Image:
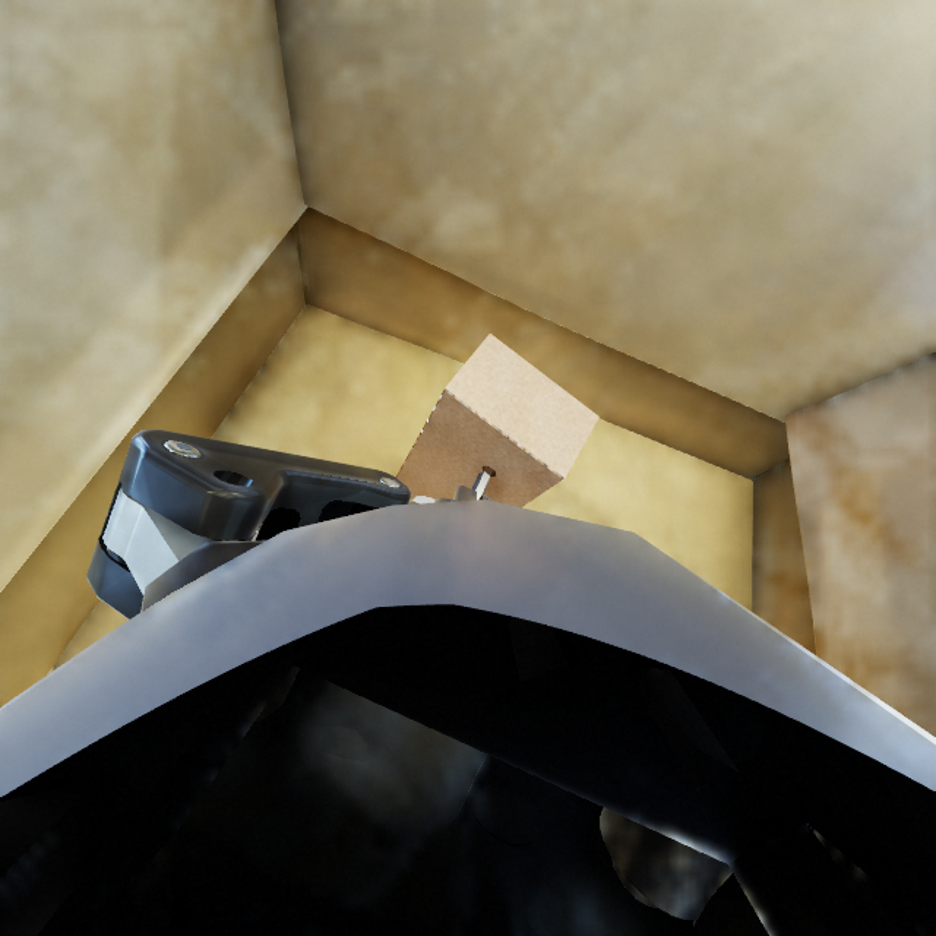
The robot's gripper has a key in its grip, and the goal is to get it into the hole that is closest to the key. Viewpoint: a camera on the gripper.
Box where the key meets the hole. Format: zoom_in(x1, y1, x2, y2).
zoom_in(410, 400, 560, 550)
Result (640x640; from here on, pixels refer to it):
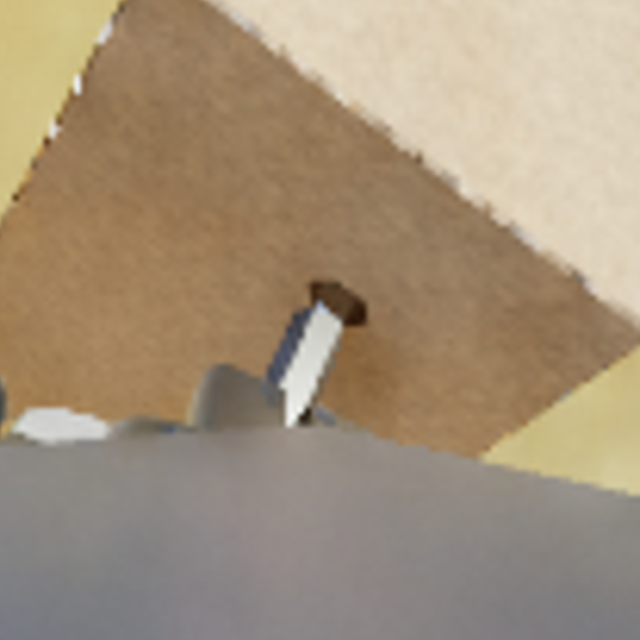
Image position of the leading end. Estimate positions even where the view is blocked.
[320, 324]
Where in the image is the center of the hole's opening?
[337, 302]
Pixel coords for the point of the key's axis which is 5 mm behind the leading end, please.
[303, 363]
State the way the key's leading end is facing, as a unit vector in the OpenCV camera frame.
[0.33, -0.68, 0.65]
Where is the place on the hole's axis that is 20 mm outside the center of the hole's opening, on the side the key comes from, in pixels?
[229, 465]
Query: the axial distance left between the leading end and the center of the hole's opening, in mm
4 mm
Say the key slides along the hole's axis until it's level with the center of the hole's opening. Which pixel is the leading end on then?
[340, 294]
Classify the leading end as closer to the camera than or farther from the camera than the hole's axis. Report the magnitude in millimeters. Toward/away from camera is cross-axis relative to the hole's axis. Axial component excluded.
Closer, 2 mm
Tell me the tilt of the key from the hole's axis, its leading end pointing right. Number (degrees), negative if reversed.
-8
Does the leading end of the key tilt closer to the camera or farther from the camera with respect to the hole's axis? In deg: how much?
Unclear from this view: somewhere between 1 degree closer and 28 degrees farther. I'd look again from closer, or from another side.
